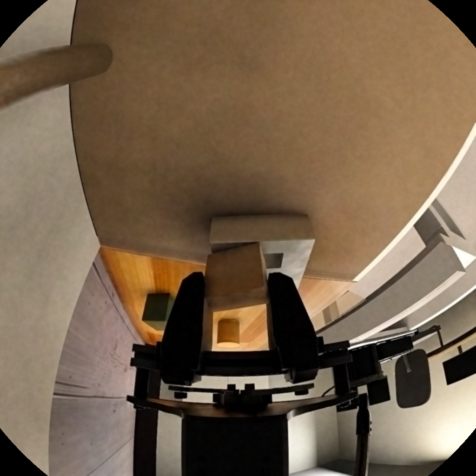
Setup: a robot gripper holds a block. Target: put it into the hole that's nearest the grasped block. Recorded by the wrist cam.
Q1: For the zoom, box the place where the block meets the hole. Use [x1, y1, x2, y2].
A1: [170, 190, 370, 390]
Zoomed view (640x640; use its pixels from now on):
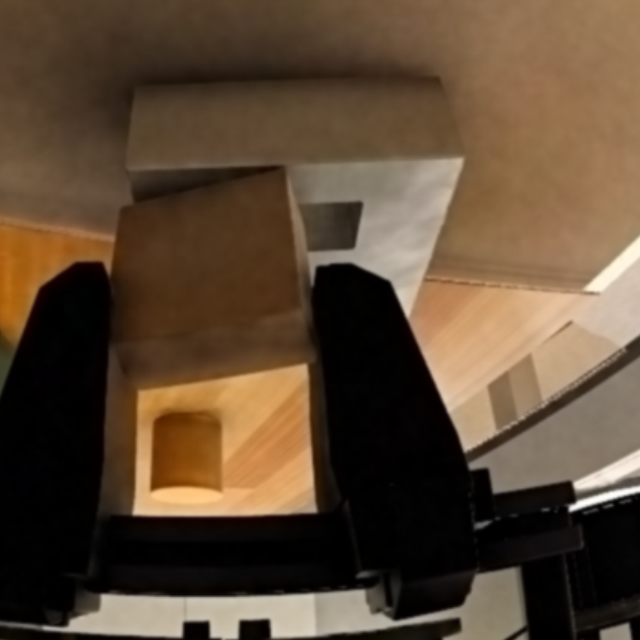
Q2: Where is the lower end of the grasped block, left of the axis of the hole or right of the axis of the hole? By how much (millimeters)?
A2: 11.5 mm left
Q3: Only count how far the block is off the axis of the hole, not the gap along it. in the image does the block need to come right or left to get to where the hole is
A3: right
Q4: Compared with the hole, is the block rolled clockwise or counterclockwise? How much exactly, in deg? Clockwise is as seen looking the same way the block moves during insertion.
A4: 15° counterclockwise
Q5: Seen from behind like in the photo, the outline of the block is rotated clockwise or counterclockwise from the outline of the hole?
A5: counterclockwise
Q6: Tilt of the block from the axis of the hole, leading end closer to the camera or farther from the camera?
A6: Farther
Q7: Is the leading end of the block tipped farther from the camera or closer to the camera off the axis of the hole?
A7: Farther
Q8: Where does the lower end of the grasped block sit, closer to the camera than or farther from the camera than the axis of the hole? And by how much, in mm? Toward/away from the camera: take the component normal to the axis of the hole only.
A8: 7.7 mm closer
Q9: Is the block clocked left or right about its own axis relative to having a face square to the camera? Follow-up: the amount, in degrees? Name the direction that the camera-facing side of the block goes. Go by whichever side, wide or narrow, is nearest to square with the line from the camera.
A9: 18° left
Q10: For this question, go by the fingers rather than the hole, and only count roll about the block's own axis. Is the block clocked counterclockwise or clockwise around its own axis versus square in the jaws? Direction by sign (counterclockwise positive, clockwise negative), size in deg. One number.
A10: 15
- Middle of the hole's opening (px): (277, 230)
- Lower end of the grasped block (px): (212, 214)
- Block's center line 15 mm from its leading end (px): (212, 281)
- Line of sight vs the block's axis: 45°
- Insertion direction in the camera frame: [0.00, -0.73, 0.68]
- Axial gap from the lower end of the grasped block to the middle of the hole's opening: 1.8 mm
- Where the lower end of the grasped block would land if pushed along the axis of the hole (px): (212, 206)
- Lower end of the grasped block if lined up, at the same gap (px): (278, 238)
